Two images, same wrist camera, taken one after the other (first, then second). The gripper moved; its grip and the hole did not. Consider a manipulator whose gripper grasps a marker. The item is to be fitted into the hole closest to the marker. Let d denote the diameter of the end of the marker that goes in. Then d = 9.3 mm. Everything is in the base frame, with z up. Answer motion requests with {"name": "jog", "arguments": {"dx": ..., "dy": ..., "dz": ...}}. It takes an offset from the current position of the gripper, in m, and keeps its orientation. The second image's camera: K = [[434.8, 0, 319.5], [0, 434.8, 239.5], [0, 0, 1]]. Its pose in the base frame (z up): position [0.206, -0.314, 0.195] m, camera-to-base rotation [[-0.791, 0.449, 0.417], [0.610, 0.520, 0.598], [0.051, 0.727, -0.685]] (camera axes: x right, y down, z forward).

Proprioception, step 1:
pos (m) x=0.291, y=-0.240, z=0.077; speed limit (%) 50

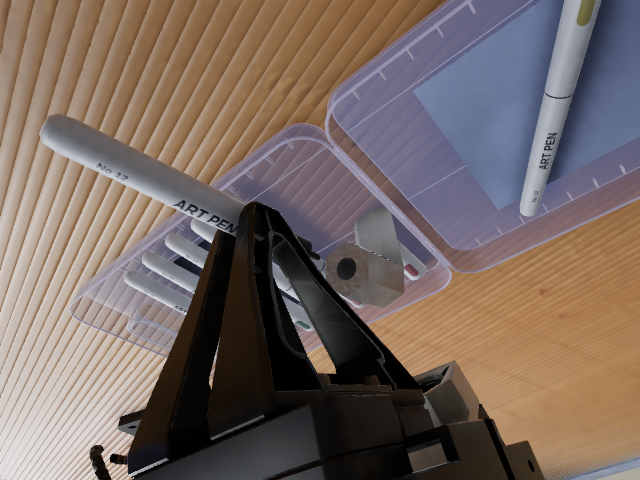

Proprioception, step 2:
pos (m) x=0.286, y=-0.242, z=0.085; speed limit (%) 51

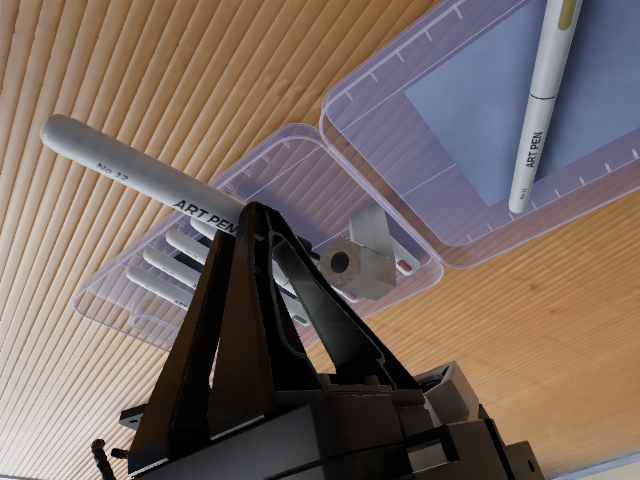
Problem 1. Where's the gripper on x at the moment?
0.286
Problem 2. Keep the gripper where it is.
{"name": "jog", "arguments": {"dx": 0.000, "dy": 0.000, "dz": 0.000}}
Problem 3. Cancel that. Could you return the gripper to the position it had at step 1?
{"name": "jog", "arguments": {"dx": 0.005, "dy": 0.002, "dz": -0.008}}
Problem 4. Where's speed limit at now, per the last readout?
51%
